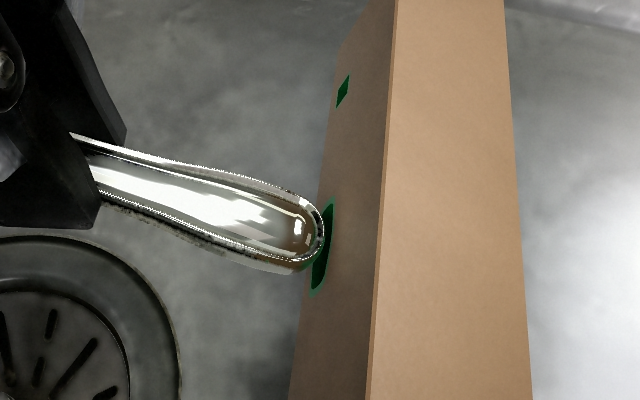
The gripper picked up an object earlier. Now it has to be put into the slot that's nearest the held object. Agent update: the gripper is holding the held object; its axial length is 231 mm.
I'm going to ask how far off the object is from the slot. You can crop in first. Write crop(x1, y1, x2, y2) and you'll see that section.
crop(40, 60, 350, 370)
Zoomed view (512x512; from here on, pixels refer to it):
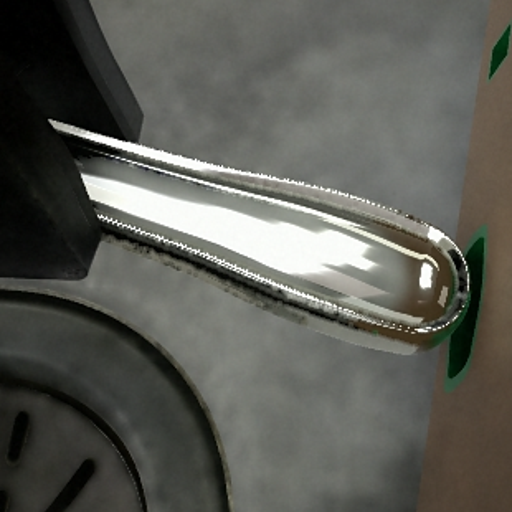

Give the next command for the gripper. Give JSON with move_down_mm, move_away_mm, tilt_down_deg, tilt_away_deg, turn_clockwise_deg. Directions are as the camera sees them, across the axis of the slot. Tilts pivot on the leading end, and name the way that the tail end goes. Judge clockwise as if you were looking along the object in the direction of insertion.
{"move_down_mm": 0.3, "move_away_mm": 0.6, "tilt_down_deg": 1, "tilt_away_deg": 3, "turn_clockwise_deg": 0}

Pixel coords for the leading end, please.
(464, 303)

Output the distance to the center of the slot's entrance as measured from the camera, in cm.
14.5 cm

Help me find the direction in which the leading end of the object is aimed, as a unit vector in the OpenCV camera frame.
[0.89, 0.32, 0.32]

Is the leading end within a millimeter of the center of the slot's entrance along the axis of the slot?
Yes

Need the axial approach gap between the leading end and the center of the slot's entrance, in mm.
0.6 mm

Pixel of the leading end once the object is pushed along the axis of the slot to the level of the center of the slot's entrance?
(467, 304)

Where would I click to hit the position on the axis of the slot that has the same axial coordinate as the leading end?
(462, 304)
